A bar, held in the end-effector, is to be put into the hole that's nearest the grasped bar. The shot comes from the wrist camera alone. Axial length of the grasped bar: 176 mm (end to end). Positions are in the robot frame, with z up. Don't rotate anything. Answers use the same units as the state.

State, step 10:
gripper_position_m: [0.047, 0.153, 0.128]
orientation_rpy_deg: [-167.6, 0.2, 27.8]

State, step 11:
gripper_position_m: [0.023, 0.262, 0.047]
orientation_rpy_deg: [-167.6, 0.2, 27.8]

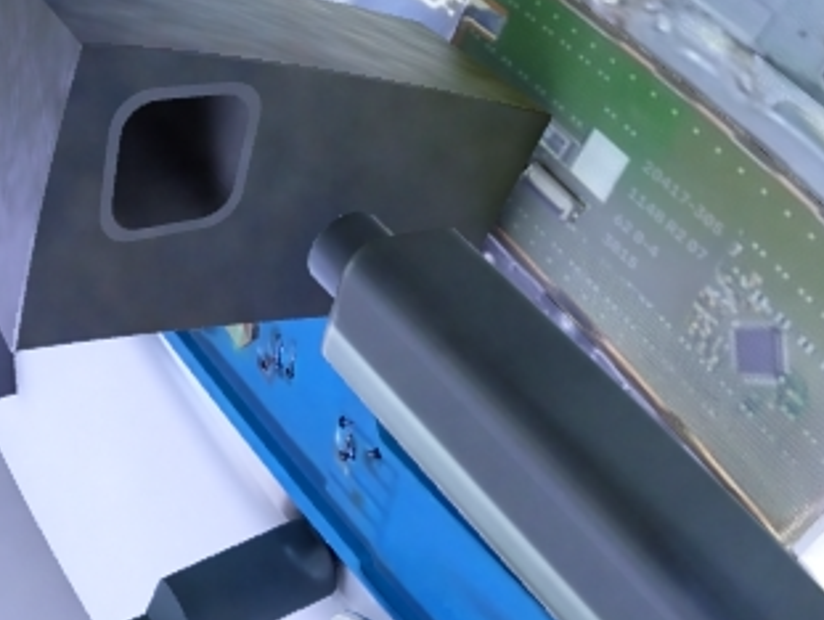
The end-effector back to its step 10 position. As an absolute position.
[0.047, 0.153, 0.128]
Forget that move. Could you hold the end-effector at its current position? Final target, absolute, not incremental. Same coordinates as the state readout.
[0.023, 0.262, 0.047]
